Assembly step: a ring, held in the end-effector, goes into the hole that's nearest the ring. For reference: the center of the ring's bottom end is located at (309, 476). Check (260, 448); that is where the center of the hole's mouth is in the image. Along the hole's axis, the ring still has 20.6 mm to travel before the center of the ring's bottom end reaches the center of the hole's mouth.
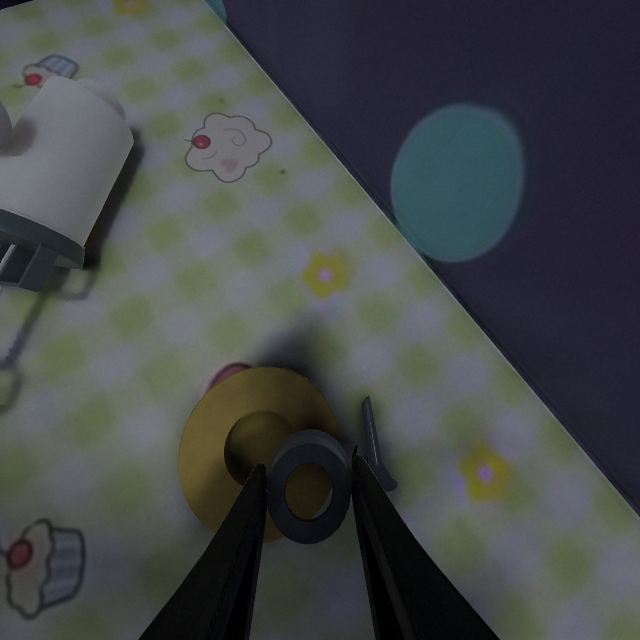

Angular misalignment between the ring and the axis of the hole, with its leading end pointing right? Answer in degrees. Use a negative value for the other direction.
2

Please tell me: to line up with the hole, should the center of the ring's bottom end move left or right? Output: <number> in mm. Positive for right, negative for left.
-25

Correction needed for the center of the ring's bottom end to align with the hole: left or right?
Left

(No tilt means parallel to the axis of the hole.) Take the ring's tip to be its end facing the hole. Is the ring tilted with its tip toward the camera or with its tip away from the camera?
It's tilted 5° with its tip away from the camera.

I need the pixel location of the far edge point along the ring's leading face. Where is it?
(297, 527)

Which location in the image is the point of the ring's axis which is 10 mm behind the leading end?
(309, 485)

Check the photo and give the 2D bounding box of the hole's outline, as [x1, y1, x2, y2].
[223, 409, 297, 489]

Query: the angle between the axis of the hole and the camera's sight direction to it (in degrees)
20

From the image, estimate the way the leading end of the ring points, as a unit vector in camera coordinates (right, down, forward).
[-0.04, 0.32, 0.95]

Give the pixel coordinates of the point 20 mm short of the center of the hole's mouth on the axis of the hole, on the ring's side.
(251, 464)

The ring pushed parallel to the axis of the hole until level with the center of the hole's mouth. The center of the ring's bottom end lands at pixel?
(309, 457)
